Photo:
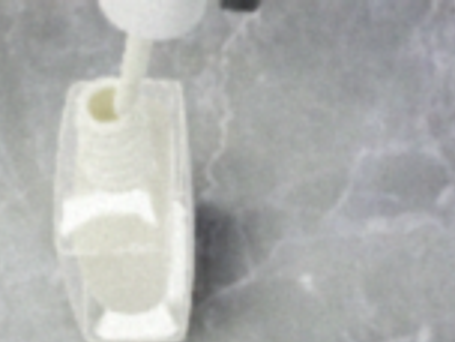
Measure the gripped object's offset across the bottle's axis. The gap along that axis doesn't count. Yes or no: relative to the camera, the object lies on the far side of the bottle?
No
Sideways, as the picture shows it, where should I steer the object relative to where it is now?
Further left
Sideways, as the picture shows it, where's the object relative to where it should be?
Too far right
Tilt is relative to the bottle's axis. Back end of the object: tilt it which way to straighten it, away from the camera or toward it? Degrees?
Away from the camera, 5°
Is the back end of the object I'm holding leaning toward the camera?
Yes.
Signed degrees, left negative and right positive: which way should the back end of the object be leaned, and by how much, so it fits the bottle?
-16°
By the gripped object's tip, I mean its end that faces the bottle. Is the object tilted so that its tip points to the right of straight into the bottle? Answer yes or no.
no
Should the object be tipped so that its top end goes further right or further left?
left
